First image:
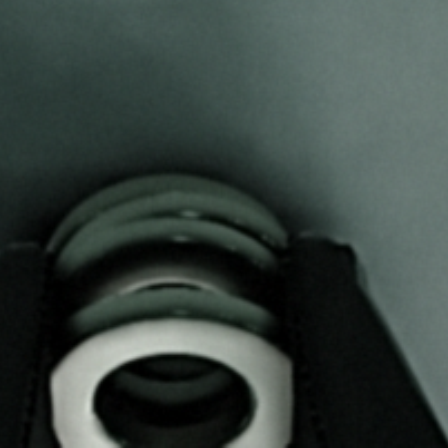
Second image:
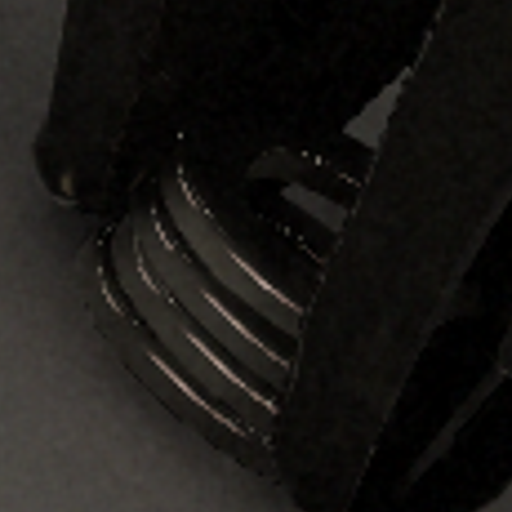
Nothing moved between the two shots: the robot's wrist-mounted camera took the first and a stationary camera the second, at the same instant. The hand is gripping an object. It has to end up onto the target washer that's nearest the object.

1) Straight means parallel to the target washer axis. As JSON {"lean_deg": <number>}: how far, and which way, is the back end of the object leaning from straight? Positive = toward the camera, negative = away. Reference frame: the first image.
{"lean_deg": -8.5}
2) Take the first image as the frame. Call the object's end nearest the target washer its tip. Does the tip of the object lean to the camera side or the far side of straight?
It leans to the camera side, by 8.5°.
